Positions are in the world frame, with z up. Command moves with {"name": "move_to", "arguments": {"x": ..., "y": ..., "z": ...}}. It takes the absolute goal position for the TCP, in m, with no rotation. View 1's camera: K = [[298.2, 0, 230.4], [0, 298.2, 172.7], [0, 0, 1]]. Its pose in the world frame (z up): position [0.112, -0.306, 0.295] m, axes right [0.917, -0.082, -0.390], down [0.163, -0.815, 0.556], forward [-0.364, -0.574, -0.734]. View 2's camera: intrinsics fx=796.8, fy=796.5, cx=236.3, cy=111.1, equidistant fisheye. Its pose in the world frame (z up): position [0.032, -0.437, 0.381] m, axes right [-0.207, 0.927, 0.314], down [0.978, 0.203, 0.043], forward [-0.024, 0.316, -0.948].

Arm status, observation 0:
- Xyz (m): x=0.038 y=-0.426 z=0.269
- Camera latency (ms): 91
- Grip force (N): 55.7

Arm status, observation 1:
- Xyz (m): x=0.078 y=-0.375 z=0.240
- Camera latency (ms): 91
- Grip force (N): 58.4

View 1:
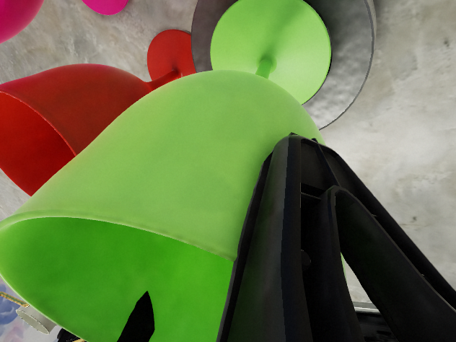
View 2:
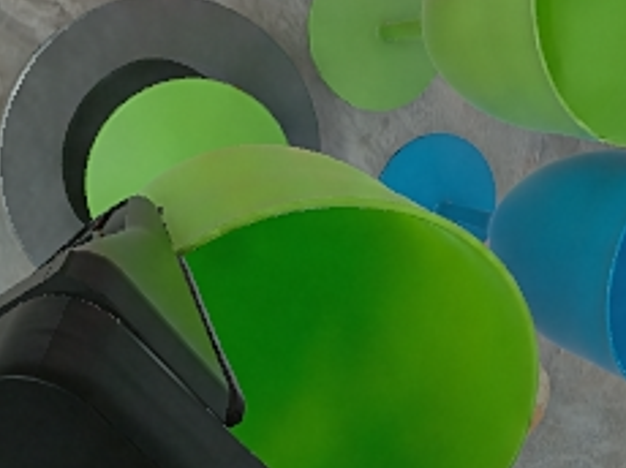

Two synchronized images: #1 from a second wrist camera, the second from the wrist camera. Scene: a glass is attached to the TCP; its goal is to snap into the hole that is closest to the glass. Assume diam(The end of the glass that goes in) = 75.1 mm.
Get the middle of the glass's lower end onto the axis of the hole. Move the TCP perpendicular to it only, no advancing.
{"name": "move_to", "arguments": {"x": 0.074, "y": -0.380, "z": 0.240}}
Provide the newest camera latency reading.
91 ms
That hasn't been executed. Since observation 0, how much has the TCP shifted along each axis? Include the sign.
x=0.040 y=0.051 z=-0.029
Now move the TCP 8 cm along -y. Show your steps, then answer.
Now at x=0.078 y=-0.375 z=0.240
Move by x=0.000 y=-0.080 z=0.000
x: 0.078 + 0.000 = 0.078
y: -0.375 - 0.080 = -0.455
z: 0.240 + 0.000 = 0.240
=> {"name": "move_to", "arguments": {"x": 0.078, "y": -0.455, "z": 0.240}}
